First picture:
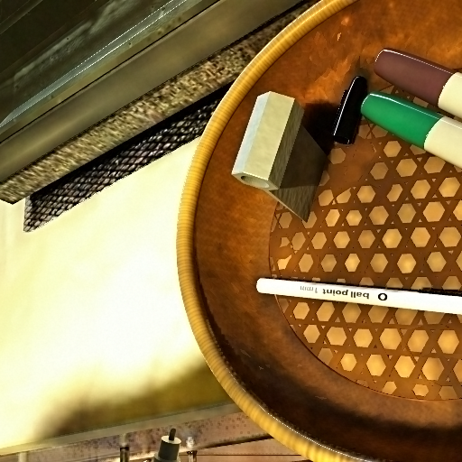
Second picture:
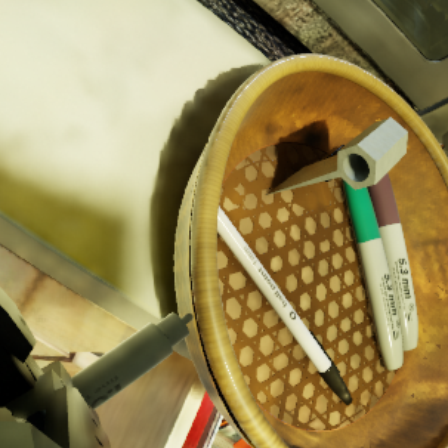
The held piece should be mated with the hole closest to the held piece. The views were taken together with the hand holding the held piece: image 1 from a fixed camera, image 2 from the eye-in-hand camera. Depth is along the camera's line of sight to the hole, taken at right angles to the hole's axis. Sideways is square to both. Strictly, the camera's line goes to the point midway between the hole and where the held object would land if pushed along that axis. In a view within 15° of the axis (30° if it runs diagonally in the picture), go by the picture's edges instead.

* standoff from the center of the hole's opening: 120.3 mm
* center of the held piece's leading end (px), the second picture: (192, 314)
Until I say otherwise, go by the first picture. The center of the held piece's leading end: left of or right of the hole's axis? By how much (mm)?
0.5 mm right
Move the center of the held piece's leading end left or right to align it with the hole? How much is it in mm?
0.5 mm left
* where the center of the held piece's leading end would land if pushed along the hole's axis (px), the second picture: (363, 171)
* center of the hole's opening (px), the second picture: (356, 167)
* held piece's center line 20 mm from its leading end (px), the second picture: (143, 349)
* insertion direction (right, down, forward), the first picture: [0.32, -0.94, 0.14]
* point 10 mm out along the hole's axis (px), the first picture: (248, 200)
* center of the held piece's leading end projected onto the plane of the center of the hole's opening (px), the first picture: (256, 180)
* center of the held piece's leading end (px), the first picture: (173, 427)
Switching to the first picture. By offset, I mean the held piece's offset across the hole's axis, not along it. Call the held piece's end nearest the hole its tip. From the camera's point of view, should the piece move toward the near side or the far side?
Toward the far side.
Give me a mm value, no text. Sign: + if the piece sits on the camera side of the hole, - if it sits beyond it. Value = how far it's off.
3.9
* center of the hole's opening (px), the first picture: (254, 181)
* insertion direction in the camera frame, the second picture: [0.74, -0.40, 0.54]
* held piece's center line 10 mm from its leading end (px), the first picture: (168, 449)
